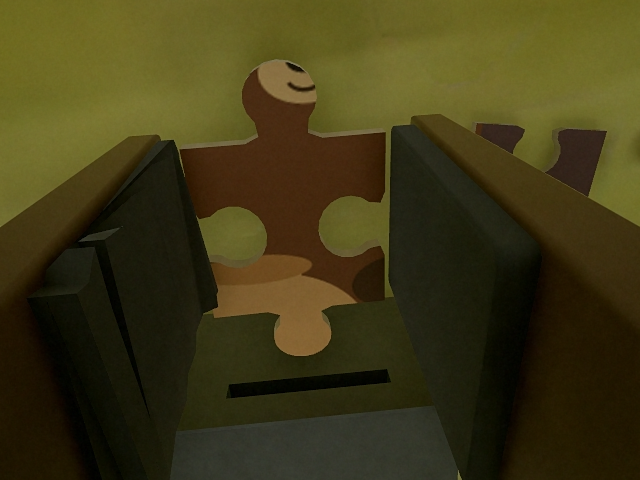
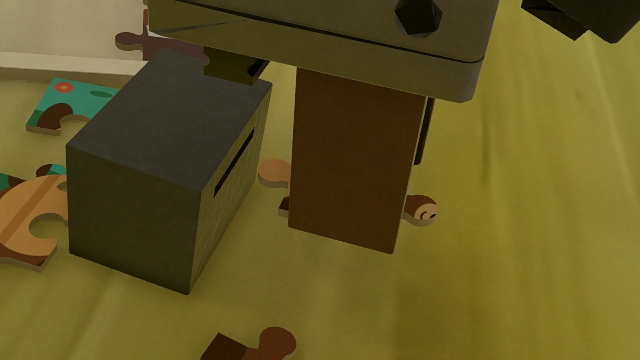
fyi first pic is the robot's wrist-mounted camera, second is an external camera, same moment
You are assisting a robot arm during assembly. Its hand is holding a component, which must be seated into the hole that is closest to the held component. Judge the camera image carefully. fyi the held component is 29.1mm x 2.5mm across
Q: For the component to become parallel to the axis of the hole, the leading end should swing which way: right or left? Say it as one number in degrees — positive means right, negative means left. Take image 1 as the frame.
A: 0

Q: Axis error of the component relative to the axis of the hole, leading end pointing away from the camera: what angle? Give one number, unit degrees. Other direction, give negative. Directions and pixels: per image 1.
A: 6

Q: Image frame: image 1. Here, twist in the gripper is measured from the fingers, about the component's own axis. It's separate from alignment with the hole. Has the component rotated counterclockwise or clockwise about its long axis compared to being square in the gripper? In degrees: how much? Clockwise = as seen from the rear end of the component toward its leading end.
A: counterclockwise, 1°

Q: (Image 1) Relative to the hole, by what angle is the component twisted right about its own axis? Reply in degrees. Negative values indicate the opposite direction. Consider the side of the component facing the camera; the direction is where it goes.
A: 1

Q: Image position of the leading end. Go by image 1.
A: (304, 351)

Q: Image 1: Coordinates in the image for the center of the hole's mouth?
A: (308, 383)

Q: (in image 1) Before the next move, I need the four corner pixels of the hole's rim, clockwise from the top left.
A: (228, 384), (387, 368), (391, 382), (226, 398)

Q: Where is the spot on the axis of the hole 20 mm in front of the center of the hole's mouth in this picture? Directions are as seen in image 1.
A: (299, 289)

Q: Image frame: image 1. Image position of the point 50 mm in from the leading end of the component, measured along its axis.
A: (275, 60)

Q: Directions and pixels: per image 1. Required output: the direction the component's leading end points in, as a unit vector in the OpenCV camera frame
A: [0.06, 0.88, 0.46]

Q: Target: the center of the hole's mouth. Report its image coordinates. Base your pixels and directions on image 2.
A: (235, 160)

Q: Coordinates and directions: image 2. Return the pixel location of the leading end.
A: (258, 169)

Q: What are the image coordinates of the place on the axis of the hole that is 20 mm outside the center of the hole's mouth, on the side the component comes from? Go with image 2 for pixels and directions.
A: (303, 183)

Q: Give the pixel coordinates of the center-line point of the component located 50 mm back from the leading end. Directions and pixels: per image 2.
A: (436, 214)

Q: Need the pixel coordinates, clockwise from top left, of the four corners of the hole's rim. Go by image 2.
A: (254, 125), (253, 136), (213, 198), (214, 187)

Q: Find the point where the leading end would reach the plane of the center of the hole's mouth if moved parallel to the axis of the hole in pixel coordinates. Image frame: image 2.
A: (235, 161)

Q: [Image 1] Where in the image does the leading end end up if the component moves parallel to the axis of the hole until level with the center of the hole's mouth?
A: (307, 382)
